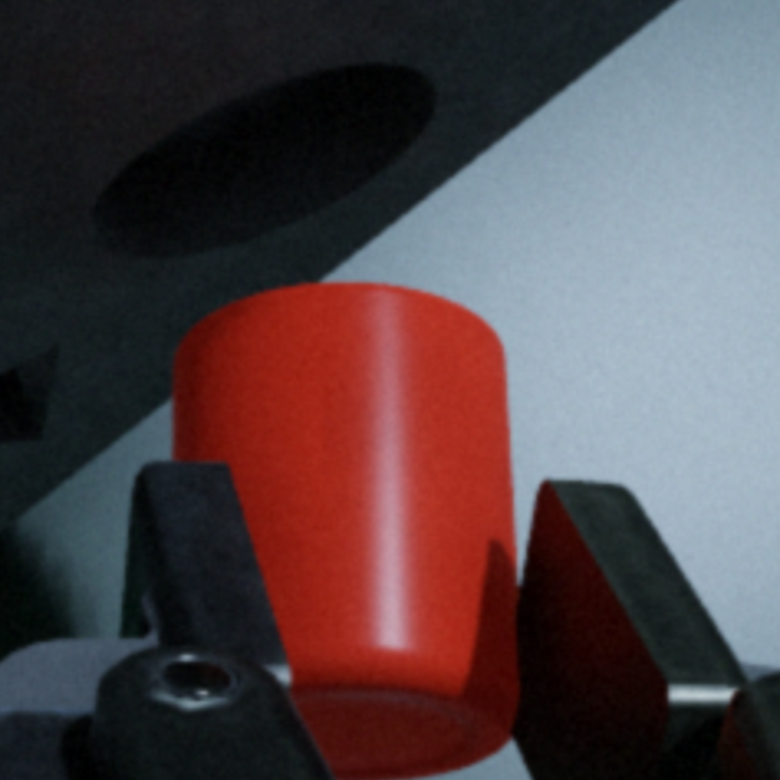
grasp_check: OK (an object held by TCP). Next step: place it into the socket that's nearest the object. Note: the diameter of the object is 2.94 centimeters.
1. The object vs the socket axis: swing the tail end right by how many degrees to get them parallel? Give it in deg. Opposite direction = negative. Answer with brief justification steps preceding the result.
Leading end at [337, 360]
30 mm back along its center line: [345, 678]
If it were straight, that would be at [469, 671]
The difference has a component of 115.6 px left
At about 11.92 px/mm, that's 115.6 / 11.92 = 9.7 mm
Its tail end leans asin(9.7 / 30) = 19° that way, so its leading end points right
Final answer: +19

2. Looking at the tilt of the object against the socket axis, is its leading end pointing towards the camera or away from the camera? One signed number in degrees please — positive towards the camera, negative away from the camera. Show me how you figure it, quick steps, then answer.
If it were straight, the object would be seen about 74° from end-on
It's seen about 62° from end-on
Its tail end leans 74 - 62 = 12° towards the camera, so its leading end points away from the camera
Final answer: -12

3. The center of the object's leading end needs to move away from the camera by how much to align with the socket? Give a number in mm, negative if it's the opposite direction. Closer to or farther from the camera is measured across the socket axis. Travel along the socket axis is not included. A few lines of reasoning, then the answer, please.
Leading end at [337, 360], socket at [263, 166]
Gap along the axis ≈ 19.7 mm
Pushed straight in, it lands at [257, 171]
Its miss has a component of 2.0 px away from the camera
Scale that way ≈ 3.98 px/mm
Offset = 2.0 / 3.98 = 0.5 mm
Final answer: -0.5

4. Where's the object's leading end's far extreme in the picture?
[355, 430]

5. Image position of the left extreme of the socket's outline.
[93, 240]

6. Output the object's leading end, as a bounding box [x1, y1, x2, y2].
[173, 278, 504, 431]

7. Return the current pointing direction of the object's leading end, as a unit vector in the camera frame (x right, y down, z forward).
[0.04, -0.89, 0.45]

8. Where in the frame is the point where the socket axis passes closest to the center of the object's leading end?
[343, 355]
